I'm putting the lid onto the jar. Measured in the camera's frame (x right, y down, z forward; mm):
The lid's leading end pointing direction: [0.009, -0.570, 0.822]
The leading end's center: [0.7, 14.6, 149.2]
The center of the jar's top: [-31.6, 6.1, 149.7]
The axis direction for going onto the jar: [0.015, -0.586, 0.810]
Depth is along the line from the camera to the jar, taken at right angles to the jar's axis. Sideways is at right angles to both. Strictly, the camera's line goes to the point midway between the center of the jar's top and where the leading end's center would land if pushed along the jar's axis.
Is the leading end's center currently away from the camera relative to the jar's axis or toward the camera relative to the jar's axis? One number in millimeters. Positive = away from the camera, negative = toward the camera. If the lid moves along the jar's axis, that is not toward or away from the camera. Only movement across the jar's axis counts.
+0.8
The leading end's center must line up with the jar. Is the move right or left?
left
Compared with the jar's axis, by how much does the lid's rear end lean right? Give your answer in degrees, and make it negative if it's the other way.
0
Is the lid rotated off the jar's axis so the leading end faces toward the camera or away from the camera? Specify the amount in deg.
away, 1°
